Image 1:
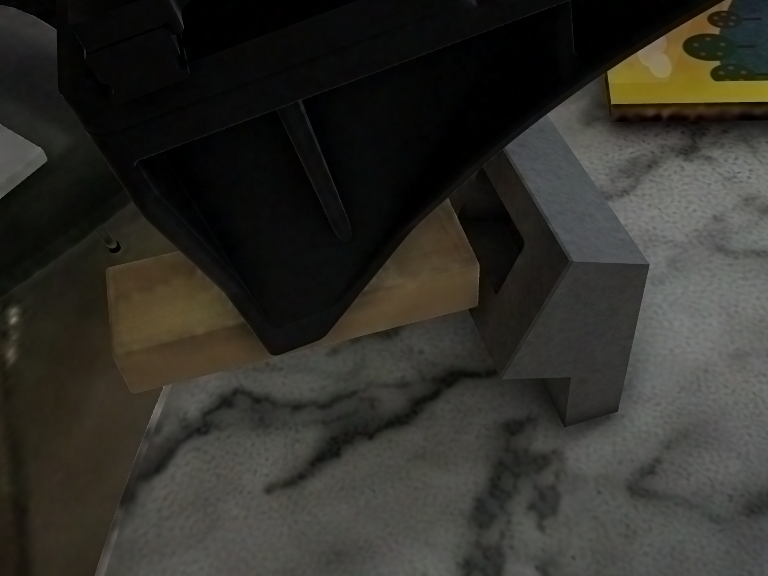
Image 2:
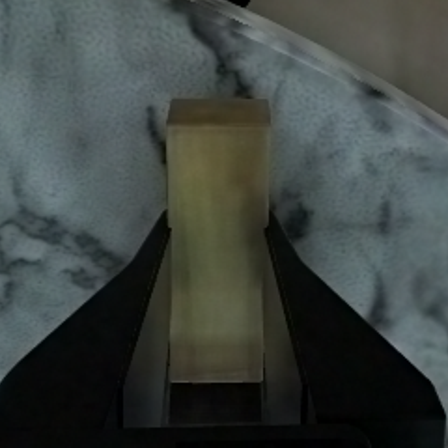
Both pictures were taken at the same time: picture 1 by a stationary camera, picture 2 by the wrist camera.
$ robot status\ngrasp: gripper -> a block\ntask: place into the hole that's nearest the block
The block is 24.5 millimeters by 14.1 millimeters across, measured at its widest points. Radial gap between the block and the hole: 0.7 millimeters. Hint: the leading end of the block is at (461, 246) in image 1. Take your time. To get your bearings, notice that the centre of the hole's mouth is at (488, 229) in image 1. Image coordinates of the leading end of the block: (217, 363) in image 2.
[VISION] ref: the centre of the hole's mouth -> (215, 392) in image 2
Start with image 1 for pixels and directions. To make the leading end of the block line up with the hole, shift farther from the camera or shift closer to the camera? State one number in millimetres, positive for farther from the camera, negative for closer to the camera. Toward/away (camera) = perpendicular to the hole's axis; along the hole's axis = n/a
-4.2
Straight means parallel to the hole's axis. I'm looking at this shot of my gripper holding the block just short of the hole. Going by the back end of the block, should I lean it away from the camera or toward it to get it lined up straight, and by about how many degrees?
Toward the camera, 15°
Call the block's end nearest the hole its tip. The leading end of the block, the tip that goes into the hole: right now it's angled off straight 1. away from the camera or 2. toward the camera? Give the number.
2
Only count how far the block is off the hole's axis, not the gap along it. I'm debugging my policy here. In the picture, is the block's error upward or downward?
Downward
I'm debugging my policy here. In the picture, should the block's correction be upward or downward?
Upward
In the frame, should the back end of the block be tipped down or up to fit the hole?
up
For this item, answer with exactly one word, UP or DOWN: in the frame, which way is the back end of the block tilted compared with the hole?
DOWN
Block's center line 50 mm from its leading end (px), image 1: (238, 301)
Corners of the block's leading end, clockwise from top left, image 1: (444, 187), (480, 264), (479, 307), (444, 230)
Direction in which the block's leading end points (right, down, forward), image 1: [0.96, -0.24, 0.13]
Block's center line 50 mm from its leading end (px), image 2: (218, 202)
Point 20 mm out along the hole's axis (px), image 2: (214, 358)
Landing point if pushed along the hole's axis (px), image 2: (217, 370)
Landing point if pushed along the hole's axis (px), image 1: (477, 247)
